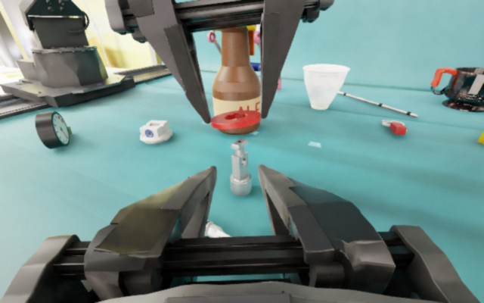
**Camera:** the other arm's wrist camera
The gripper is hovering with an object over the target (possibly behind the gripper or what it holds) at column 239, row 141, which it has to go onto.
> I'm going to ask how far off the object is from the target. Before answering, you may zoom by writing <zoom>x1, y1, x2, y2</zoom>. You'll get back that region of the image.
<zoom>190, 90, 290, 190</zoom>
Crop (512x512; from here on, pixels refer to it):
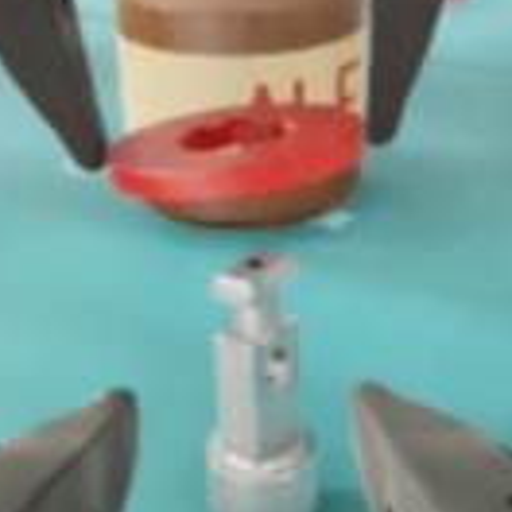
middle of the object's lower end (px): (237, 162)
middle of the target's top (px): (254, 264)
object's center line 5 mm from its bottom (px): (233, 133)
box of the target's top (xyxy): [214, 244, 294, 285]
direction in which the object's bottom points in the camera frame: [0.12, 0.91, 0.39]
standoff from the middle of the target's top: 18 mm
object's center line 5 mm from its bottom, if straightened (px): (236, 134)
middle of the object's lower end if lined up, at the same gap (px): (251, 166)
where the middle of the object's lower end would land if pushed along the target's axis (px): (241, 258)

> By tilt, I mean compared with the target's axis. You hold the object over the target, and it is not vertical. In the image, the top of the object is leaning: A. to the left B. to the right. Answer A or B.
A

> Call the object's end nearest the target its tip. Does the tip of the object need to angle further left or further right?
Further left

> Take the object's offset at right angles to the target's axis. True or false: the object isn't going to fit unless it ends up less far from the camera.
True

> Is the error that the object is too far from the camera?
Yes

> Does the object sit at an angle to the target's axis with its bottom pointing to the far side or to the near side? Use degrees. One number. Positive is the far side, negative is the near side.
-7.3

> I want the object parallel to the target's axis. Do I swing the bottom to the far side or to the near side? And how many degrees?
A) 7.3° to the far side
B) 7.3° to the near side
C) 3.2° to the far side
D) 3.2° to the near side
A
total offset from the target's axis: 3 mm
